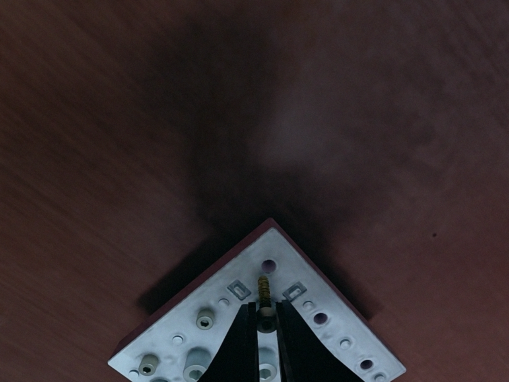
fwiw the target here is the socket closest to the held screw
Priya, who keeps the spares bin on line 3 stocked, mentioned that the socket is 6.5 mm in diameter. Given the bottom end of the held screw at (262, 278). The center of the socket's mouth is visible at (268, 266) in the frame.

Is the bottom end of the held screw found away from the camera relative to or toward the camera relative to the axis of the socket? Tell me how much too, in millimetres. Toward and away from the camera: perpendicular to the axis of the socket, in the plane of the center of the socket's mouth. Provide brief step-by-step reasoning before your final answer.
Leading end at (262, 278), socket at (268, 266)
Gap along the axis ≈ 1.9 mm
Pushed straight in, it lands at (262, 276)
Its miss has a component of 8.6 px away from the camera
Scale that way ≈ 1.92 px/mm
Offset = 8.6 / 1.92 = 4.5 mm
Answer: Away, 4.5 mm
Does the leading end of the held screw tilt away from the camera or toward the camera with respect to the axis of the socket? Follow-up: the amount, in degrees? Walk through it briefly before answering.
If it were straight, the held screw would be seen about 35° from end-on
It's seen about 39° from end-on
Its tail end leans 39 - 35 = 4° away from the camera, so its leading end points toward the camera
Answer: Toward, 4°
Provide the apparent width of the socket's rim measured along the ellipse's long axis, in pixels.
14 px
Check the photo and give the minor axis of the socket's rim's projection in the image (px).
13 px
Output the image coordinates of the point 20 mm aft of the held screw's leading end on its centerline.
(265, 314)
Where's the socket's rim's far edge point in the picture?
(269, 272)
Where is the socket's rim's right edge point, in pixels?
(275, 265)
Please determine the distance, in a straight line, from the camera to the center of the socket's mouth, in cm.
11.5 cm
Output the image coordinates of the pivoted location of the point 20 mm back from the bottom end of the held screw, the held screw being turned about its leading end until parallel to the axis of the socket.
(266, 311)
